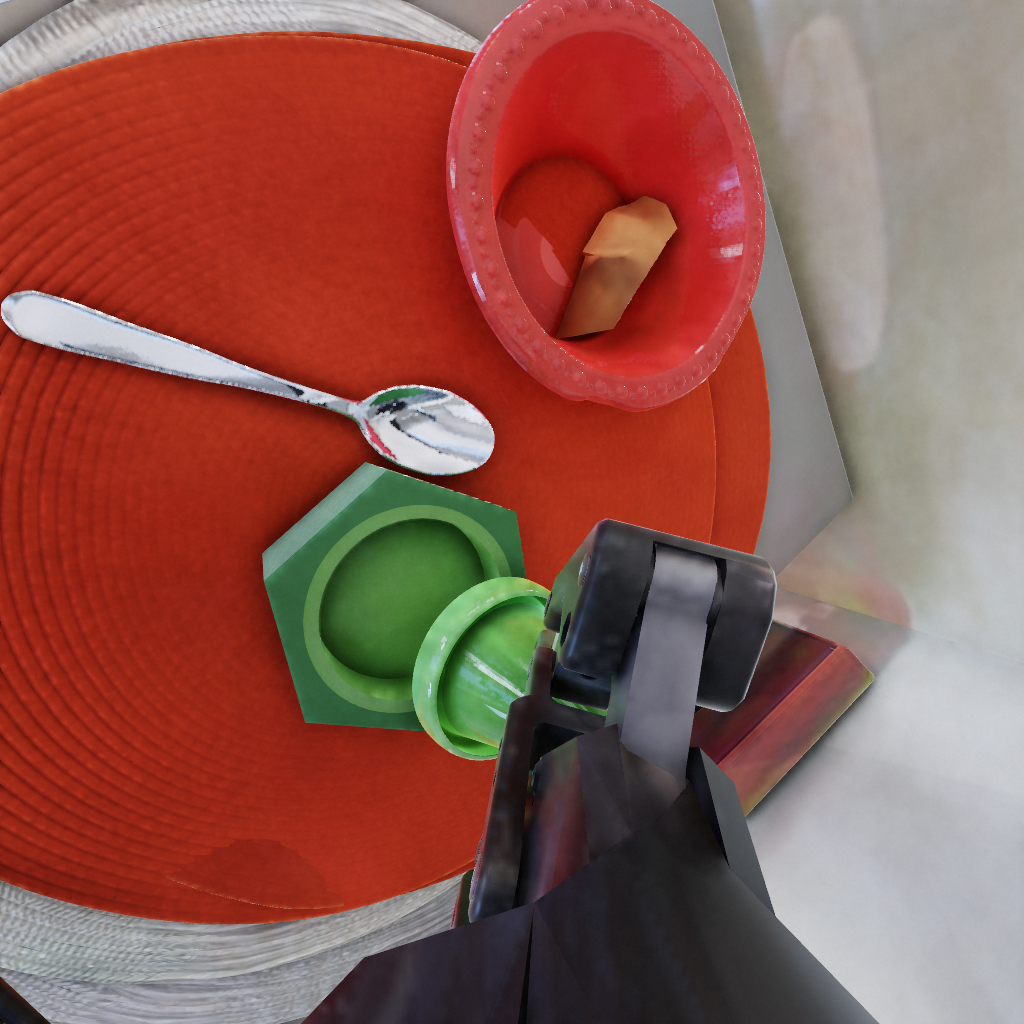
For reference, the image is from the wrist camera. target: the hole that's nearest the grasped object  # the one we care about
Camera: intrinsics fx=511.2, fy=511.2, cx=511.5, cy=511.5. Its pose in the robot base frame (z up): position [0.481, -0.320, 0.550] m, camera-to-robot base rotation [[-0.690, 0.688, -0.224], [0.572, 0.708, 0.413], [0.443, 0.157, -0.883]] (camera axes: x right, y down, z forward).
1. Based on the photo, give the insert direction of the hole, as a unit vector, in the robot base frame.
[0.00, 0.00, -1.00]

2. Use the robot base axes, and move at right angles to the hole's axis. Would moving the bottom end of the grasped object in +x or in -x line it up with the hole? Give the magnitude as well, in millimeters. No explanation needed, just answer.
+x, 6.4 mm

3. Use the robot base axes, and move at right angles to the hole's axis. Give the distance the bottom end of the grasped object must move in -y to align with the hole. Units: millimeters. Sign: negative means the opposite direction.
+33.8

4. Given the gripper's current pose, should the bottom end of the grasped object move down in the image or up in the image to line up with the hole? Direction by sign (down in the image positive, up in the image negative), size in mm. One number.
-21.9

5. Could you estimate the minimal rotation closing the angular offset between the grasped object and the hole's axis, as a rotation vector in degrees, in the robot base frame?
[7, 5, 0]

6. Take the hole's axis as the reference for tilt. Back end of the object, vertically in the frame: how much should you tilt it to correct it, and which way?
2°, up

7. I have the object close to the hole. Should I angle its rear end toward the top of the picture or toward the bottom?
Top

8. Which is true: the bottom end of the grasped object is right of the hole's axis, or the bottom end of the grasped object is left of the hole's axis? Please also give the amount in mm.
right, 26.5 mm

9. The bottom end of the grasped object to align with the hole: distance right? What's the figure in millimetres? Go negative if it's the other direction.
-26.5

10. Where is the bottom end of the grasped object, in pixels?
[493, 662]

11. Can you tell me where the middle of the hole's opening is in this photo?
[417, 611]

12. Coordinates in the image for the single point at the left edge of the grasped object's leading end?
[409, 688]

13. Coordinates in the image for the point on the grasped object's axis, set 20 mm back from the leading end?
[523, 685]

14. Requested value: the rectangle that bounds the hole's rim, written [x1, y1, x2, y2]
[318, 518, 502, 699]

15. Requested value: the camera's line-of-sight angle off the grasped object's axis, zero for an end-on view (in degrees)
43°

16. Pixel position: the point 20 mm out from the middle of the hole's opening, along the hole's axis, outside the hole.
[433, 630]

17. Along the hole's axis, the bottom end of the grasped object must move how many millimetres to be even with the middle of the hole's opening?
10.6 mm

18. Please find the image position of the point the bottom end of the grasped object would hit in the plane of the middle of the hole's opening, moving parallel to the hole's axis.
[482, 651]

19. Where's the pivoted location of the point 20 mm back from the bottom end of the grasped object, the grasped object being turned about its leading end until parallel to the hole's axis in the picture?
[516, 685]
